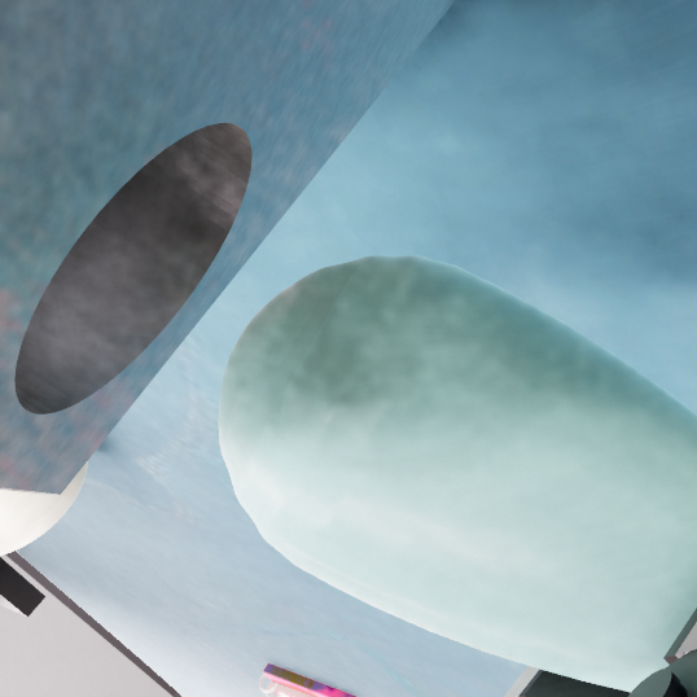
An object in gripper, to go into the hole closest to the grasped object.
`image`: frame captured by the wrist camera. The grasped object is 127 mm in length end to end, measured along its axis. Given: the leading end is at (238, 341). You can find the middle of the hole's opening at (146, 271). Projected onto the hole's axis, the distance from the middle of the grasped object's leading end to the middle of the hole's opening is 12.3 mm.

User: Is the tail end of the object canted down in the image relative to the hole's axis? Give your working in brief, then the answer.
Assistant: Leading end at (238, 341)
30 mm back along its center line: (525, 489)
If it were straight, that would be at (511, 523)
The difference has a component of 36.2 px up in the image
At about 10.81 px/mm, that's 36.2 / 10.81 = 3.3 mm
Its tail end leans asin(3.3 / 30) = 6° that way, so its leading end points down in the image
=> no

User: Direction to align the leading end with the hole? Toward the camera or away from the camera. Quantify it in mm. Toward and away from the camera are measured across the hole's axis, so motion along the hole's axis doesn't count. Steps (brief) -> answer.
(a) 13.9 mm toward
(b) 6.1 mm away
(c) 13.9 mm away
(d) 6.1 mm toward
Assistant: Leading end at (238, 341), hole at (146, 271)
Gap along the axis ≈ 12.3 mm
Pushed straight in, it lands at (123, 264)
Its miss has a component of 23.1 px toward the camera
Scale that way ≈ 3.76 px/mm
Offset = 23.1 / 3.76 = 6.1 mm
=> b

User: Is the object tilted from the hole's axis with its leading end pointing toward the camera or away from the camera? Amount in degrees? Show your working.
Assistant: If it were straight, the object would be seen about 79° from end-on
It's seen about 82° from end-on
Its tail end leans 82 - 79 = 3° away from the camera, so its leading end points toward the camera
=> toward, 3°
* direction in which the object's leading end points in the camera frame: [-0.87, -0.47, -0.13]
